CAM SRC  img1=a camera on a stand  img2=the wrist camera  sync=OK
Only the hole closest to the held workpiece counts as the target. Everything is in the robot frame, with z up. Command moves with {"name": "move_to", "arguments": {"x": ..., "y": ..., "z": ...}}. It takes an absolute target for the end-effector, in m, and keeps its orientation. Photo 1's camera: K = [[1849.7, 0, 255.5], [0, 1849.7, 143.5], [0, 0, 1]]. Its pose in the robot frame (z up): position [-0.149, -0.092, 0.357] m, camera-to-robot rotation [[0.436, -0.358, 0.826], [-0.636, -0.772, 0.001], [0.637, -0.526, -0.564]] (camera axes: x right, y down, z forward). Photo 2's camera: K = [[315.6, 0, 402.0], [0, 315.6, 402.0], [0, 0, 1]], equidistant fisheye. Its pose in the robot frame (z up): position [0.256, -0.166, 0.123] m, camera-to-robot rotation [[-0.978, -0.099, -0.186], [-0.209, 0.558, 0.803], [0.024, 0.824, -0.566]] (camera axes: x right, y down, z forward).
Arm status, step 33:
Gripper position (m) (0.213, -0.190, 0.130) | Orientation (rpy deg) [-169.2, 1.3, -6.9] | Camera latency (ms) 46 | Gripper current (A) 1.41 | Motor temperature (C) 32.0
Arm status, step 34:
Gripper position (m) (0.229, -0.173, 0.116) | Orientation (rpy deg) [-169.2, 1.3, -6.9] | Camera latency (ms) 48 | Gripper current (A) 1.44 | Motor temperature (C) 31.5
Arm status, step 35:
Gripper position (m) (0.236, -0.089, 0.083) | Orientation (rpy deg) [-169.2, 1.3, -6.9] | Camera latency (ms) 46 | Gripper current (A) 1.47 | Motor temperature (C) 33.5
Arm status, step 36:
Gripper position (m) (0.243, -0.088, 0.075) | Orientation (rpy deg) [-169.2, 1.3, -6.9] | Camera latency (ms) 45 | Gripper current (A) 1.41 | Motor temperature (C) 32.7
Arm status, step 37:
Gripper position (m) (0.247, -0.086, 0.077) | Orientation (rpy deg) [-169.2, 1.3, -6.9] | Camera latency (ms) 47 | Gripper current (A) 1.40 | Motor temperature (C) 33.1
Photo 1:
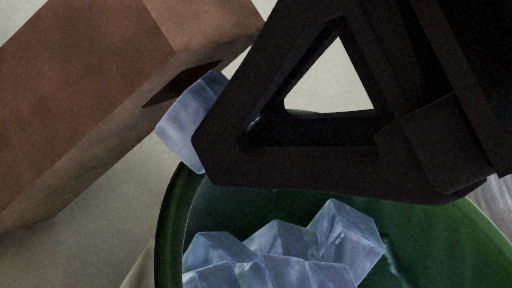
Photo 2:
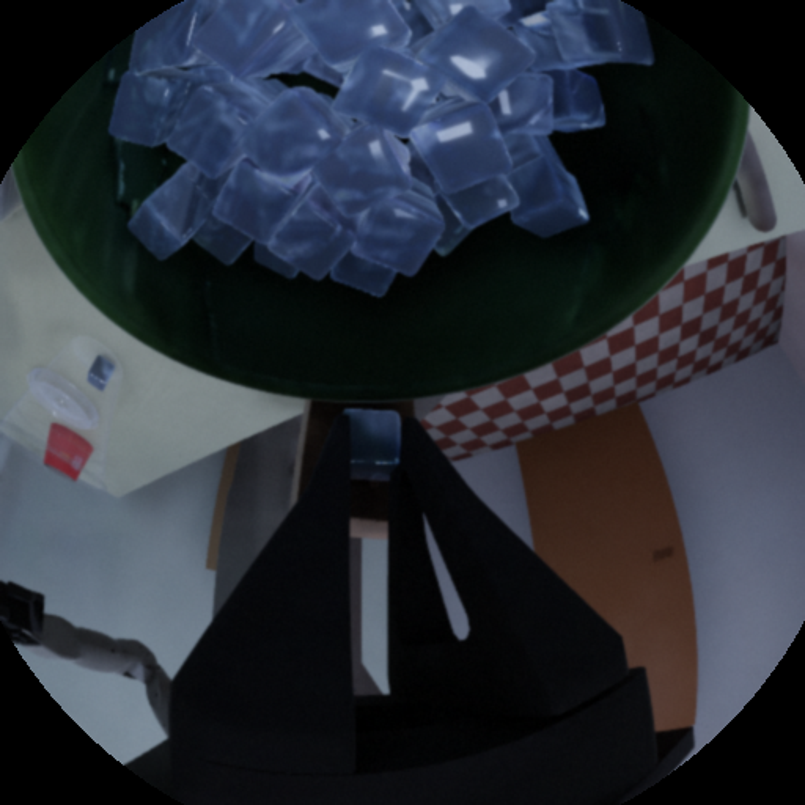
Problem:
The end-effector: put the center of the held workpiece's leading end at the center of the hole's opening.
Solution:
{"name": "move_to", "arguments": {"x": 0.251, "y": -0.083, "z": 0.077}}
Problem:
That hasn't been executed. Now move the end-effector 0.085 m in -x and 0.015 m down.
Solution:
{"name": "move_to", "arguments": {"x": 0.162, "y": -0.086, "z": 0.062}}
